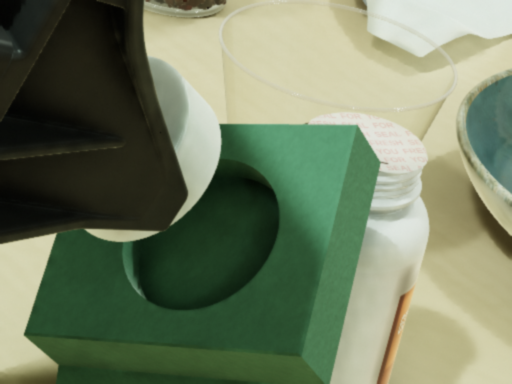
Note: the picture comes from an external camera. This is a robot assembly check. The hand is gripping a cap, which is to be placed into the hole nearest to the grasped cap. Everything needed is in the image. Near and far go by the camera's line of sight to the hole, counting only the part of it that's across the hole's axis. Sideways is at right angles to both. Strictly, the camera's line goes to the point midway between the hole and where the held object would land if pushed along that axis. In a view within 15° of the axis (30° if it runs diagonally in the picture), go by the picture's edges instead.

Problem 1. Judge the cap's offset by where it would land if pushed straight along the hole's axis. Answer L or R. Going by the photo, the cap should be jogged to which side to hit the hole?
L
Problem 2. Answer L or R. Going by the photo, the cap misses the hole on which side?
R
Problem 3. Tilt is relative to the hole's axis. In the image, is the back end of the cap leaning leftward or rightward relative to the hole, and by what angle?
Leftward, 3°
